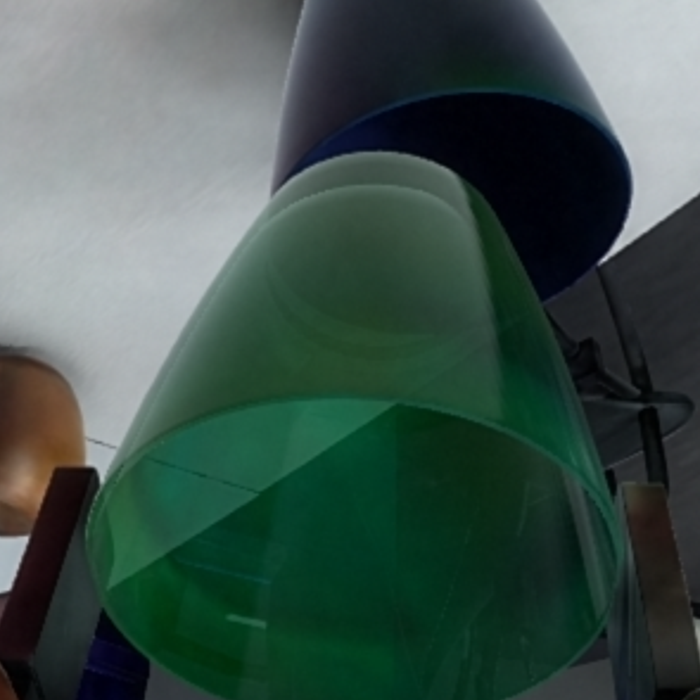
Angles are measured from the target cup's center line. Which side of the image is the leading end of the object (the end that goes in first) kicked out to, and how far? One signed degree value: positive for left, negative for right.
-5°
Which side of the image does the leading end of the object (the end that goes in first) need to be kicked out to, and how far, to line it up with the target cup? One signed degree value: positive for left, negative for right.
5°
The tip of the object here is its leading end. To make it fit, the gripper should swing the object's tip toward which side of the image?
Left
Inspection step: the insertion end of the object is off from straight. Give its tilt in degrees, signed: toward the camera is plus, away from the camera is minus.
-17°
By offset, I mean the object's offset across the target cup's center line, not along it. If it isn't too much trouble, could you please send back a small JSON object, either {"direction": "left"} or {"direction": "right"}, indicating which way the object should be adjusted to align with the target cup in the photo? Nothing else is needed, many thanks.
{"direction": "right"}
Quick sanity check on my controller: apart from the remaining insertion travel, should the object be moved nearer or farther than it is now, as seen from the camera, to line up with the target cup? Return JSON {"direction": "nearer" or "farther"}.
{"direction": "farther"}
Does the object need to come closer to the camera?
No.
